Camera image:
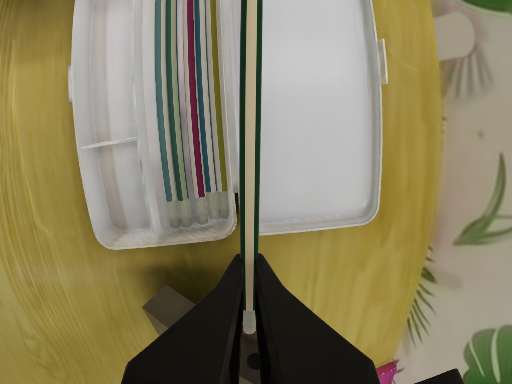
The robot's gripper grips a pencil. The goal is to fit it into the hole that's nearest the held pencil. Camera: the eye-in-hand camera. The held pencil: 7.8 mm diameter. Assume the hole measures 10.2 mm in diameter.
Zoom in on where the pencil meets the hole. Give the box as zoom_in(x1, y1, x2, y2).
zoom_in(210, 254, 340, 384)
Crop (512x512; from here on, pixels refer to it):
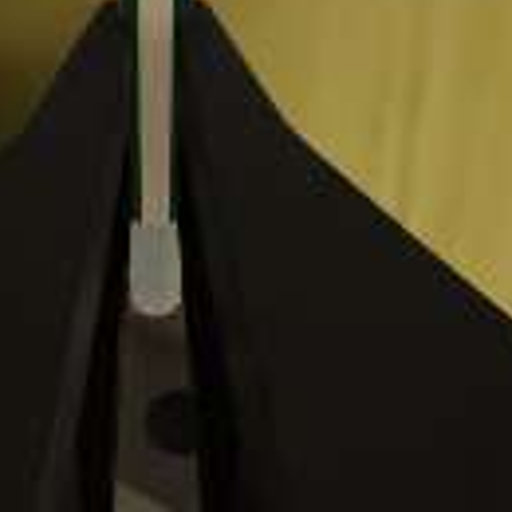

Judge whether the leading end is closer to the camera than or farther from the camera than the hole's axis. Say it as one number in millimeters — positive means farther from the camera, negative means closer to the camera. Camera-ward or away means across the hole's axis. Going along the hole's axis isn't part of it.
13.5

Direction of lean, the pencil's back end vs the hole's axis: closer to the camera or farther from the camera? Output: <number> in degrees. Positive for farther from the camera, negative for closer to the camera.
14
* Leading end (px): x=155, y=300
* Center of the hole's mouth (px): x=183, y=422
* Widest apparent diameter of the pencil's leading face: 50 px
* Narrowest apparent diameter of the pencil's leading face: 37 px
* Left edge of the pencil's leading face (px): x=129, y=299
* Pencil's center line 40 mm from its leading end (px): x=154, y=66
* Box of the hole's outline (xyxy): [144, 388, 222, 456]
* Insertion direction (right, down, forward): [-0.02, 0.83, 0.56]
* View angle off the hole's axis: 19 degrees
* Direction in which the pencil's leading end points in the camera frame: [-0.01, 0.94, 0.34]
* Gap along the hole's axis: 11.8 mm
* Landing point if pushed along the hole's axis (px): x=155, y=334
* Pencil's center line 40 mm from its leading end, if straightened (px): x=154, y=131
